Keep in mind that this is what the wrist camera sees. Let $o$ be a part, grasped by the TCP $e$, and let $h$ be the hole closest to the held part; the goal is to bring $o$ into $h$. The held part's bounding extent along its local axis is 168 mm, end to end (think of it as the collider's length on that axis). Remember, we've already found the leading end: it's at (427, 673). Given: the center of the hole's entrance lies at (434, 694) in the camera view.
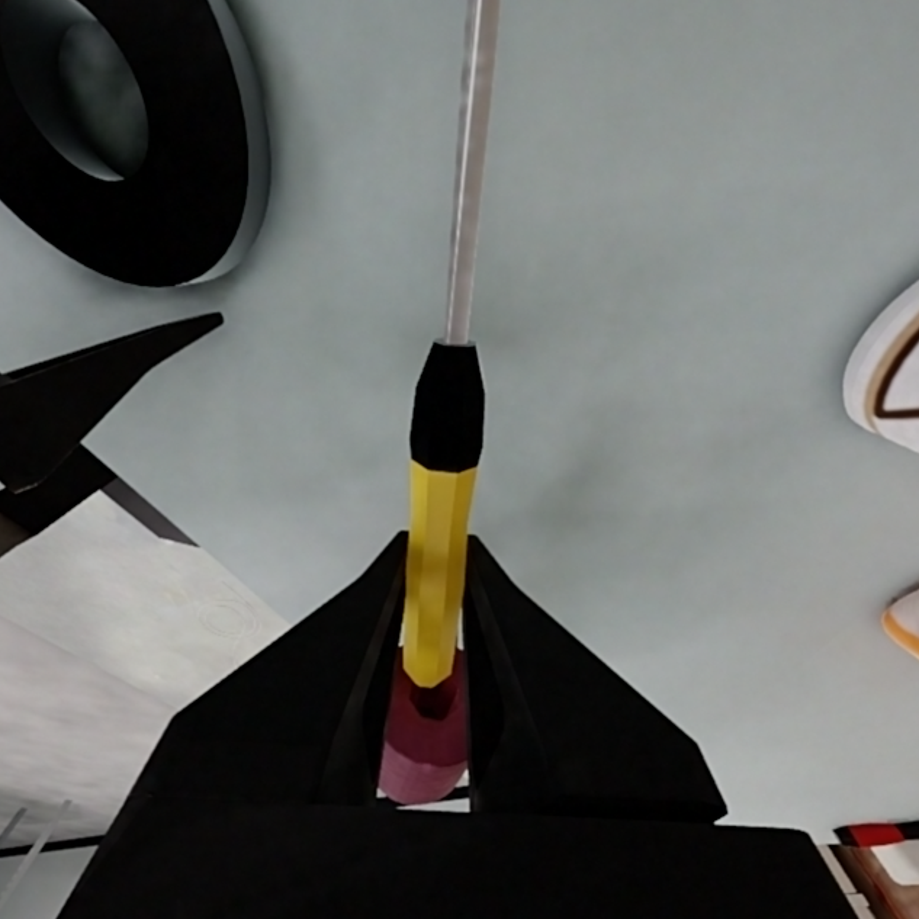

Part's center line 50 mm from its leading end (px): (434, 588)
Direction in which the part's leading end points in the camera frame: [-0.06, 0.78, 0.62]
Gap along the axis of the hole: 2 mm
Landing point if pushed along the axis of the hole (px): (426, 676)
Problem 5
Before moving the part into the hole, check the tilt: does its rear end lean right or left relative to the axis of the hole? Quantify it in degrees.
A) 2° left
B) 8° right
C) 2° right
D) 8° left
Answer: D
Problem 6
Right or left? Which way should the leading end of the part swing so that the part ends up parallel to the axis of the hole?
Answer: Left
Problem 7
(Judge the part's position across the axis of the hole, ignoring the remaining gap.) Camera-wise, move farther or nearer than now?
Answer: Nearer
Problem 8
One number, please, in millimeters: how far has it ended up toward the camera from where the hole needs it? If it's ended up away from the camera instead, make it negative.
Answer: -6 mm
